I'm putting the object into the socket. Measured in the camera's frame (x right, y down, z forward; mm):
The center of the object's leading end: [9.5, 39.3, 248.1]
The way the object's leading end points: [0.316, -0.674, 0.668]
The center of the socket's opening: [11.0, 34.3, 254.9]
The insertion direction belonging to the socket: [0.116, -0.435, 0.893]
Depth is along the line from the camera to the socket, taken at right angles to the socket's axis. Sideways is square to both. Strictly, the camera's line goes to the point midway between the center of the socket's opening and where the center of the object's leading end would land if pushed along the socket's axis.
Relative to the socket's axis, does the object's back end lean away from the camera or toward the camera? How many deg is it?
away, 20°
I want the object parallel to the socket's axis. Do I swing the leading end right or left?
left
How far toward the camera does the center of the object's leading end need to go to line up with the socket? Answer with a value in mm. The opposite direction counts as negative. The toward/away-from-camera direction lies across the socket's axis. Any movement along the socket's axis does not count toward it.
1.6
